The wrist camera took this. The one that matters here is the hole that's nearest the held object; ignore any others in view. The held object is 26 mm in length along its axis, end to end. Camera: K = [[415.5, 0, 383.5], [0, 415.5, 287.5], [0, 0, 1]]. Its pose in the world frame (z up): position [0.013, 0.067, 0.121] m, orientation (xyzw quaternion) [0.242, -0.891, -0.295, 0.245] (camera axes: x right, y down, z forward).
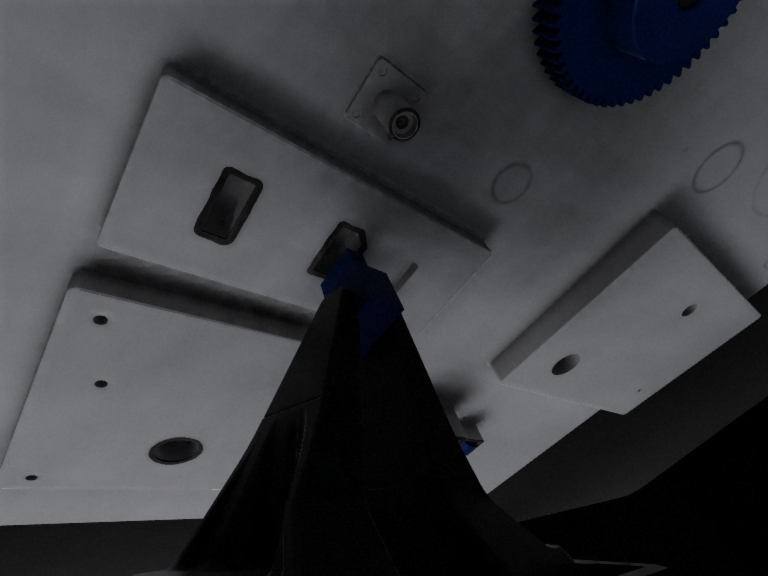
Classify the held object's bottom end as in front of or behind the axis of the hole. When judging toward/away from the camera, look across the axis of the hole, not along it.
behind
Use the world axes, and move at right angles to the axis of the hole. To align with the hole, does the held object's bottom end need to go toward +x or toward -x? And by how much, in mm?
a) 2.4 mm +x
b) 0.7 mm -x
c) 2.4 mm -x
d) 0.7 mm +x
a
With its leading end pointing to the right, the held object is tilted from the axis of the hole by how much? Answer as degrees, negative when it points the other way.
-1
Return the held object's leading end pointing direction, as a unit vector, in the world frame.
[0.02, 0.00, -1.00]
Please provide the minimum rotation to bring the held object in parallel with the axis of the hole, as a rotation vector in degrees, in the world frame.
[0, 1, 0]
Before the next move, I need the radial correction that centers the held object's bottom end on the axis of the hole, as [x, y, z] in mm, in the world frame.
[2.4, -3.1, 0.0]
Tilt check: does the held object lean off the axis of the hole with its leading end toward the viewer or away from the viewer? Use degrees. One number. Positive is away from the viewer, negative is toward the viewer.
-1
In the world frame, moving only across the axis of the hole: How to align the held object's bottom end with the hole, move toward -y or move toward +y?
-y
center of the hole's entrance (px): (340, 254)
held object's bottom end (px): (343, 270)
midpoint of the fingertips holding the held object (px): (355, 300)
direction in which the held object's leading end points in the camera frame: [-0.31, -0.65, 0.70]
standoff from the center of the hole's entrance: 3.8 mm
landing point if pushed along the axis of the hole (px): (341, 263)
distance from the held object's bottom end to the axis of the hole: 3.9 mm
